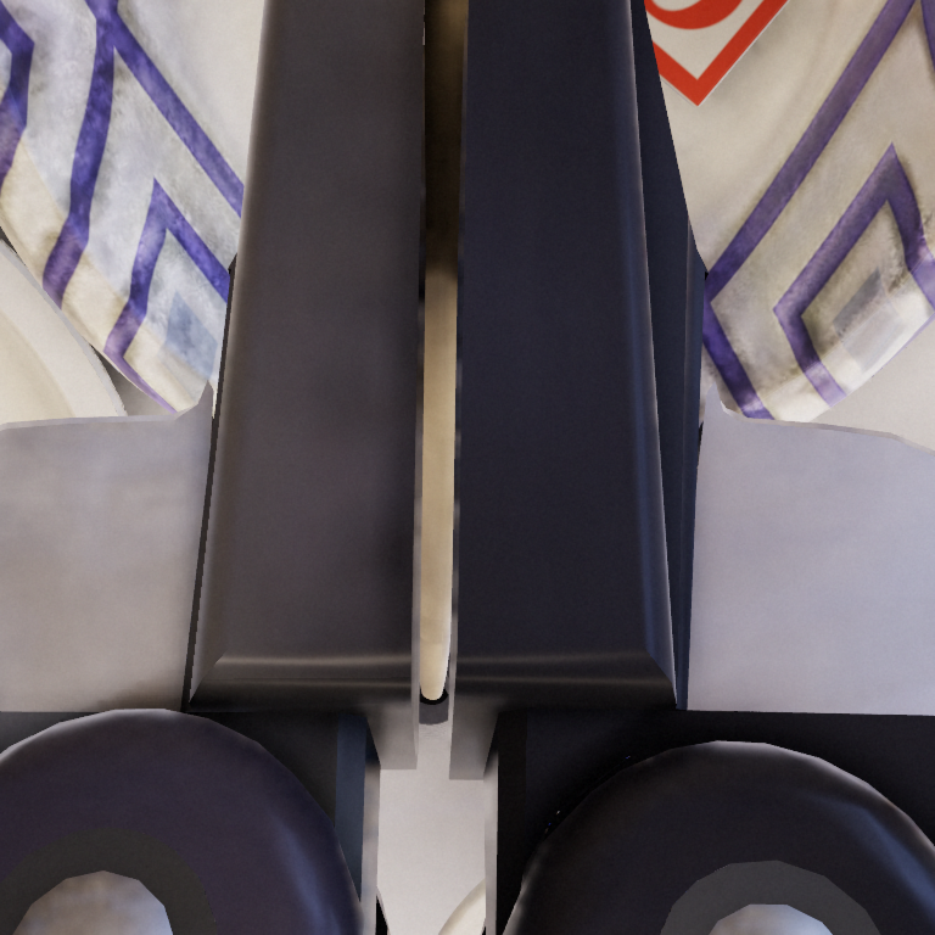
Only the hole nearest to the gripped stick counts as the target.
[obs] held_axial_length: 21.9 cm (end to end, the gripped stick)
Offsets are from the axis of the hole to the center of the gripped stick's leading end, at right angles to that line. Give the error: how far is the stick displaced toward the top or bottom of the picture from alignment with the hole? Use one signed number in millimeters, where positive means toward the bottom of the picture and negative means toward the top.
+2.4 mm
